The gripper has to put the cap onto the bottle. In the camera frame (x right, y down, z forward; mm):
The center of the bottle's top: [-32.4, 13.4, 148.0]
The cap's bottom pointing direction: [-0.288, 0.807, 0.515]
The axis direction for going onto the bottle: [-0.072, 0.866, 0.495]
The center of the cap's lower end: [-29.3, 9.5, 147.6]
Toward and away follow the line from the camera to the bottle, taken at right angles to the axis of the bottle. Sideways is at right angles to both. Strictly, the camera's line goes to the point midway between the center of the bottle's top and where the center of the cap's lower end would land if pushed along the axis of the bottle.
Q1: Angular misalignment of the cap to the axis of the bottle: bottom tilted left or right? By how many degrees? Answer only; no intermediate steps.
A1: 11.8° left
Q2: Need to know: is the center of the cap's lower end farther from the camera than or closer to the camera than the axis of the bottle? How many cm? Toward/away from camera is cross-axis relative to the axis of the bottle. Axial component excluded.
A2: 0.10 cm farther
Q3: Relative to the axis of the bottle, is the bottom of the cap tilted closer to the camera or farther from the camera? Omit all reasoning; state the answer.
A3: Farther
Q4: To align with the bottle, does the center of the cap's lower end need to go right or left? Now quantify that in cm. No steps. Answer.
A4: 0.31 cm left
